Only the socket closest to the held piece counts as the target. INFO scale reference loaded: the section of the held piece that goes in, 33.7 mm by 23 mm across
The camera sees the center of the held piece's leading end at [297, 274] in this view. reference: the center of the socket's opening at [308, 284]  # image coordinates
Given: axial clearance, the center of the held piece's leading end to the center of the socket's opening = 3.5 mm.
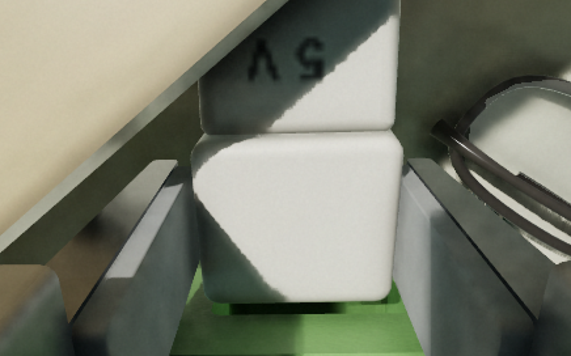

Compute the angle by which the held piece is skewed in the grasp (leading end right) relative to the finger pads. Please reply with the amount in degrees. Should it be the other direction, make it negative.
2
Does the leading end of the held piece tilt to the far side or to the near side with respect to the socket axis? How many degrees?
far side, 7°
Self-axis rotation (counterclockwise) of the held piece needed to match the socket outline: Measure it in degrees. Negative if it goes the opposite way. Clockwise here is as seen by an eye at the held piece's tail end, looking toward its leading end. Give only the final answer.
1
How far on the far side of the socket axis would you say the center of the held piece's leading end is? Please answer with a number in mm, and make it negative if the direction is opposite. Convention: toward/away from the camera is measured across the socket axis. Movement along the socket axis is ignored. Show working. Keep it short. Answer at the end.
Leading end at [297, 274], socket at [308, 284]
Gap along the axis ≈ 3.5 mm
Pushed straight in, it lands at [297, 290]
Its miss has a component of 6.3 px to the near side
Scale that way ≈ 2.1 px/mm
Offset = 6.3 / 2.1 = 3.0 mm
Answer: -3.0
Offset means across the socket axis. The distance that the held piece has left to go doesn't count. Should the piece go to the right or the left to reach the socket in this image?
The right
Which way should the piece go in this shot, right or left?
It should go right.
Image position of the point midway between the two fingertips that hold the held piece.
[292, 210]
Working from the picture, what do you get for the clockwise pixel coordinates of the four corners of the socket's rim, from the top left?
[227, 261], [387, 259], [413, 312], [209, 315]
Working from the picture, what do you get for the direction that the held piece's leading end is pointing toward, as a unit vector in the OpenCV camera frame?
[0.03, 0.91, 0.41]
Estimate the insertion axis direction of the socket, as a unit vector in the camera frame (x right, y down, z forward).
[0.02, 0.95, 0.30]
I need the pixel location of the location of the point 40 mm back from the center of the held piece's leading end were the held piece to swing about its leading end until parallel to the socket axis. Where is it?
[294, 59]
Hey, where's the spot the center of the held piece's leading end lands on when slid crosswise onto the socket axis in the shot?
[308, 268]
